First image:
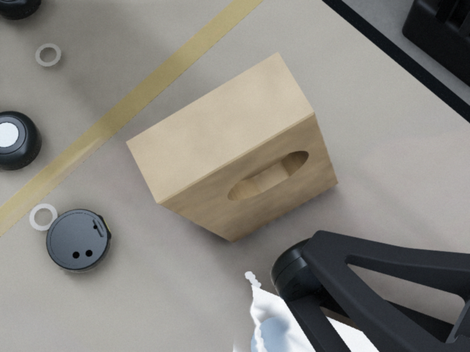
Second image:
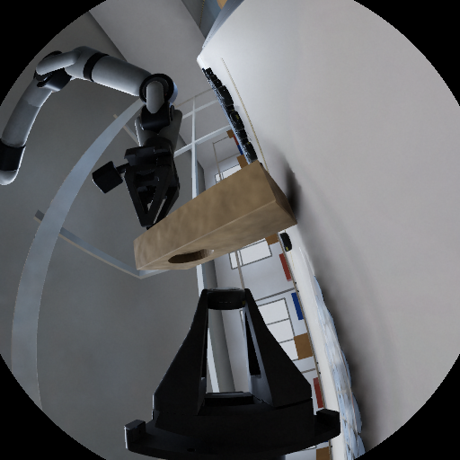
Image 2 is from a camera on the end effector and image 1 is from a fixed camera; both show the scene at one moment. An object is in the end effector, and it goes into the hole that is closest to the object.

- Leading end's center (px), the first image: [299, 253]
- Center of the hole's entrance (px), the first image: [268, 176]
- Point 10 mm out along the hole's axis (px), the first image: [281, 199]
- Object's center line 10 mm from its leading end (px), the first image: [311, 274]
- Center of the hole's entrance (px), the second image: [191, 256]
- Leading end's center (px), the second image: [224, 287]
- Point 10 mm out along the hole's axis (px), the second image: [194, 269]
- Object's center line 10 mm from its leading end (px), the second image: [225, 302]
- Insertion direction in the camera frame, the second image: [-0.27, -0.91, 0.32]
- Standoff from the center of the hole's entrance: 29 mm
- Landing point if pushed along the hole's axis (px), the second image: [214, 249]
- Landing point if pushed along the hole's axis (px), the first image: [264, 192]
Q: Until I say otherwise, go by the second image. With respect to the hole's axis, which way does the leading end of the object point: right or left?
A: Right
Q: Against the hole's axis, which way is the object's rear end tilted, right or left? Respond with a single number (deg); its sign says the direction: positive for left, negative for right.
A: 13.7
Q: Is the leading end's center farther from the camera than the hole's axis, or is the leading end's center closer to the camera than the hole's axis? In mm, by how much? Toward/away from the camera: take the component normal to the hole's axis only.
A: 7 mm closer
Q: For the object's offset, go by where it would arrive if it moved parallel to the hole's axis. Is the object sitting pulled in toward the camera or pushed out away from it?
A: Pulled in toward the camera, 7 mm.
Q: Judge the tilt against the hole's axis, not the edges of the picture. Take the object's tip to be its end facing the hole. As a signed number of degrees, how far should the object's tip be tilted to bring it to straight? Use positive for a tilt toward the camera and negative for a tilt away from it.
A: -7.7°
